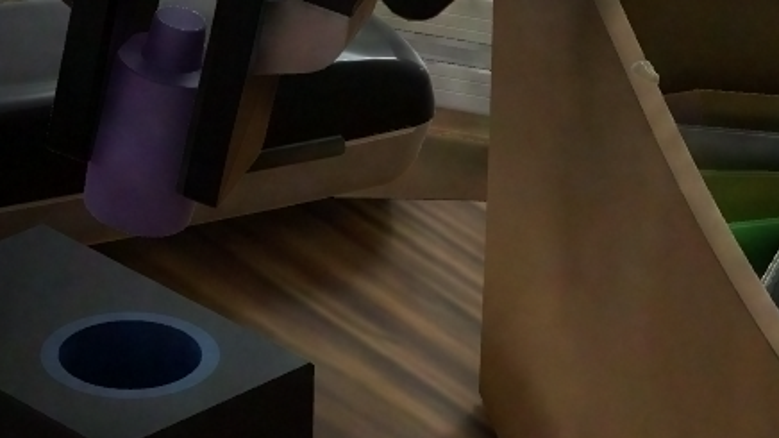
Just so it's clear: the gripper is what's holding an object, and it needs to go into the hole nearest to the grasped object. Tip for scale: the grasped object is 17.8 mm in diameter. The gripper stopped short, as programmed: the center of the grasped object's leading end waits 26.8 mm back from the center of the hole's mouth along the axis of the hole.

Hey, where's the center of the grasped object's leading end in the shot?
(136, 209)

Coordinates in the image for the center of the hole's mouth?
(130, 354)

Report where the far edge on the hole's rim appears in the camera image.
(130, 320)

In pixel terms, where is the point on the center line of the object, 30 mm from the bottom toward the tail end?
(176, 36)

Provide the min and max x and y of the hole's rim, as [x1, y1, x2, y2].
[58, 320, 201, 389]

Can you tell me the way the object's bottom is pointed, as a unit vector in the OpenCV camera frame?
[-0.24, 0.84, 0.49]

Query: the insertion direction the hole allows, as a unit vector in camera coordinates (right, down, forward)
[-0.04, 0.88, 0.47]

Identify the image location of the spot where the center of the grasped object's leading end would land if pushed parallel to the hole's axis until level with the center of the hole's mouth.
(137, 363)

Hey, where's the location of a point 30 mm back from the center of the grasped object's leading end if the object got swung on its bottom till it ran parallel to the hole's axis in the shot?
(136, 28)

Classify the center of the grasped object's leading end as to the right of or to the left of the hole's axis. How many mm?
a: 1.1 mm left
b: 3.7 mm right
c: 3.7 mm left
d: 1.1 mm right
d

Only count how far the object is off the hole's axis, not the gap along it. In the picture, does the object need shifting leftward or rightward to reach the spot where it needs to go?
It needs shifting leftward.

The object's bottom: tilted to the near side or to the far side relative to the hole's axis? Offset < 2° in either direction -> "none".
far side

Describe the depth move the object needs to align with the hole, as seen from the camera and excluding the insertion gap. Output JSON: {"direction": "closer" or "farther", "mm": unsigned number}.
{"direction": "farther", "mm": 3.1}
